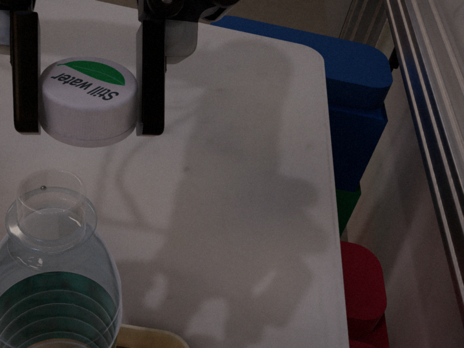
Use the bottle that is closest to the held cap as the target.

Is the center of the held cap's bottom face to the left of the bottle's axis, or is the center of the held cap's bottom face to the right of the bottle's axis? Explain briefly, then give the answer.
Lower end at [88, 118], bottle at [51, 189]
Gap along the axis ≈ 34.1 mm
Pushed straight on, it lands at [86, 188]
Its miss has a component of 34.5 px to the right
Scale that way ≈ 2.73 px/mm
Offset = 34.5 / 2.73 = 12.6 mm
Final answer: Right
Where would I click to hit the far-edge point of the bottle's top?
[52, 166]
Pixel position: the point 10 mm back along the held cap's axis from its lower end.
[89, 93]
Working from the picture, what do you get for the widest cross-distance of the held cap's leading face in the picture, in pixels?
98
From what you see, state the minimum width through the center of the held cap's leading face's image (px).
57
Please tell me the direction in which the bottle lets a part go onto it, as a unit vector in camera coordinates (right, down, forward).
[-0.19, 0.72, 0.66]
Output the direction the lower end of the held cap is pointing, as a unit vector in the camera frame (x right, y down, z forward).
[-0.17, 0.74, 0.65]
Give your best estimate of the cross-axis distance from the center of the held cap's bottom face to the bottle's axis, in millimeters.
12.7
